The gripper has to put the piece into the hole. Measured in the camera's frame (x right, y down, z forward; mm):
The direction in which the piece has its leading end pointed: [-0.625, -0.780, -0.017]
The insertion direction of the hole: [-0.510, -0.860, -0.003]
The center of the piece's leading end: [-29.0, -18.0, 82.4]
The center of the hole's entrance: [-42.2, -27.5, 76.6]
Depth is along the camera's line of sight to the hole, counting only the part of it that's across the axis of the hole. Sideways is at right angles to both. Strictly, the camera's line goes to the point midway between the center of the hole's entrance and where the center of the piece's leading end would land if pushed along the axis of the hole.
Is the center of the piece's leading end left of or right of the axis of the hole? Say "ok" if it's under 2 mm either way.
right
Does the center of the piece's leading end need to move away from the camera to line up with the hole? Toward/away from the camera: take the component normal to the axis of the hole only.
no
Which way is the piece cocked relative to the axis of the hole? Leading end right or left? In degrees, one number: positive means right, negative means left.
-8
